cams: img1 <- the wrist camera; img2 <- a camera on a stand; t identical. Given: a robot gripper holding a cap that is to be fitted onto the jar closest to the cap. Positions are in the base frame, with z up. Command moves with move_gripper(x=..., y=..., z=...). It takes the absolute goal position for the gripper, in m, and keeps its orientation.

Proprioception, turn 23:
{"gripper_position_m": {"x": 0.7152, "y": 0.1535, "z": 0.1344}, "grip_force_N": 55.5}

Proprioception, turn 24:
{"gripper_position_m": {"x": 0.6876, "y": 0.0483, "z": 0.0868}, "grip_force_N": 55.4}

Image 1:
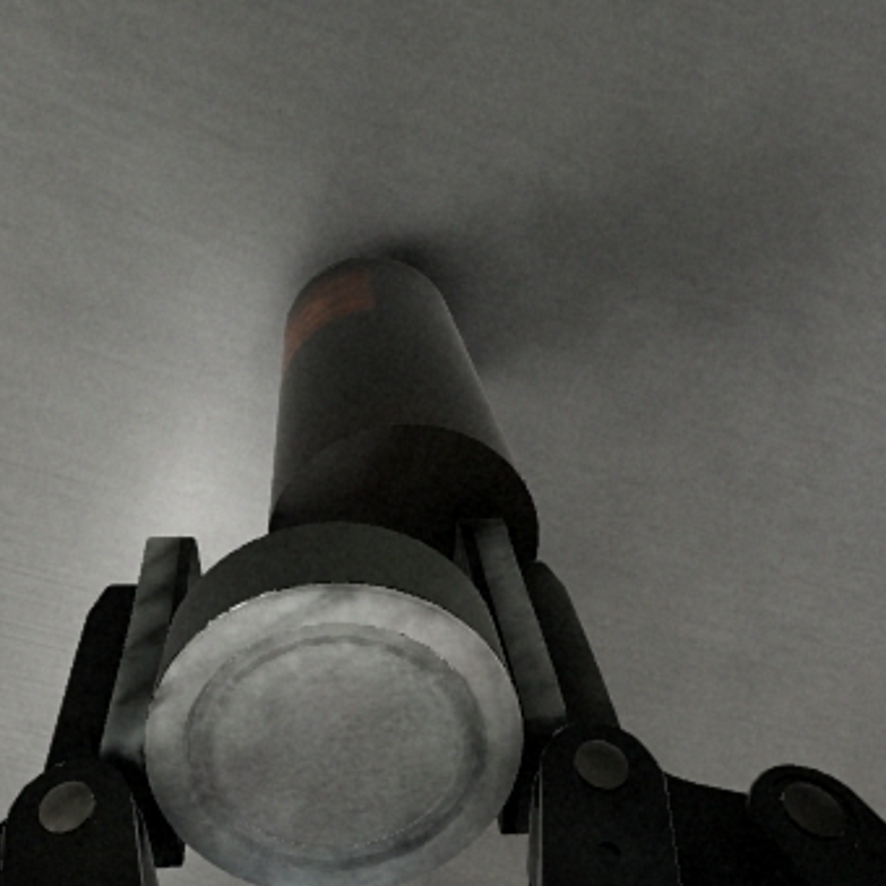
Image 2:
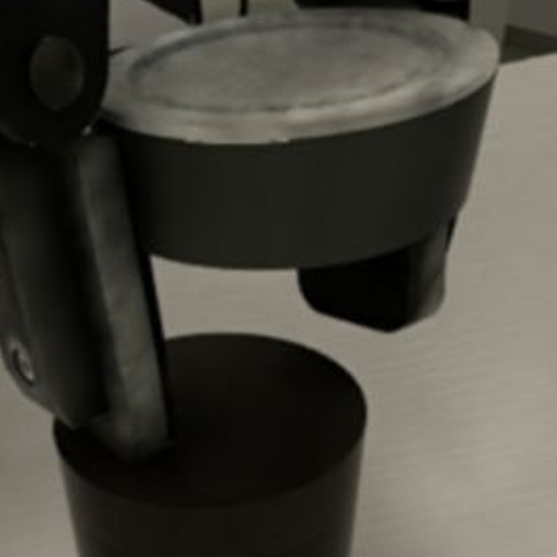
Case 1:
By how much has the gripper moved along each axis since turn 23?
{"x": -0.0276, "y": -0.1052, "z": -0.0476}
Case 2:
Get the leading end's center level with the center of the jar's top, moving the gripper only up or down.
move_gripper(x=0.6876, y=0.0483, z=0.0616)
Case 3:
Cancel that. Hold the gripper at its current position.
move_gripper(x=0.6876, y=0.0483, z=0.0868)
